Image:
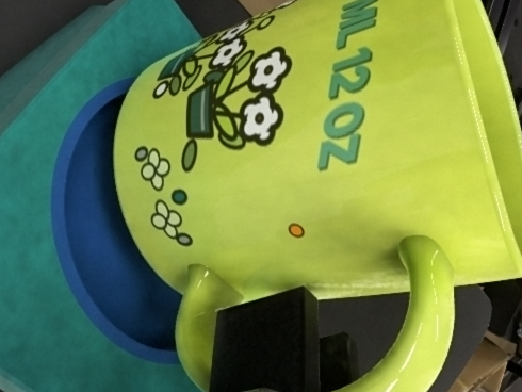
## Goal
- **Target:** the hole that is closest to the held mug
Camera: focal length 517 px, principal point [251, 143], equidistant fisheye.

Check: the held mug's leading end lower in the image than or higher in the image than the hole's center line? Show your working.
Leading end at [208, 177], hole at [178, 216]
Gap along the axis ≈ 6.7 mm
Pushed straight in, it lands at [194, 181]
Its miss has a component of 31.1 px toward the top of the picture
Scale that way ≈ 3.0 px/mm
Offset = 31.1 / 3.0 = 10.4 mm
Final answer: Higher
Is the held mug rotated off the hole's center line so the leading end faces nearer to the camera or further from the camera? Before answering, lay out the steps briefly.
Leading end at [208, 177]
50 mm back along its center line: [343, 143]
If it were straight, that would be at [341, 144]
The difference has a component of 2.5 px further from the camera
At about 1.55 px/mm, that's 2.5 / 1.55 = 1.6 mm
Its tail end leans asin(1.6 / 50) = 2° that way, so its leading end points nearer to the camera
Final answer: Nearer
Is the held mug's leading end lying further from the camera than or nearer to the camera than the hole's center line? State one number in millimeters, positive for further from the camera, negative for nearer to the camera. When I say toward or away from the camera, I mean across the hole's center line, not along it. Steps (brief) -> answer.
Leading end at [208, 177], hole at [178, 216]
Gap along the axis ≈ 6.7 mm
Pushed straight in, it lands at [194, 181]
Its miss has a component of 23.1 px further from the camera
Scale that way ≈ 2.08 px/mm
Offset = 23.1 / 2.08 = 11.1 mm
Final answer: +11.1
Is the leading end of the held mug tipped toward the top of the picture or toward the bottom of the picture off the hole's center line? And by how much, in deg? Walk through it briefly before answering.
Leading end at [208, 177]
50 mm back along its center line: [343, 143]
If it were straight, that would be at [341, 144]
The difference has a component of 0.5 px toward the top of the picture
At about 3.57 px/mm, that's 0.5 / 3.57 = 0.1 mm
Its tail end leans asin(0.1 / 50) = 0° that way
Final answer: 0°
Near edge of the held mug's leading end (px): [114, 194]
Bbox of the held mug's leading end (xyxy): [110, 58, 278, 304]
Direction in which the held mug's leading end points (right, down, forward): [-0.80, 0.23, 0.55]
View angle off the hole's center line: 45°
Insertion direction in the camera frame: [-0.78, 0.22, 0.58]
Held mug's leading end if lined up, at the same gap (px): [193, 213]
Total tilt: 2°
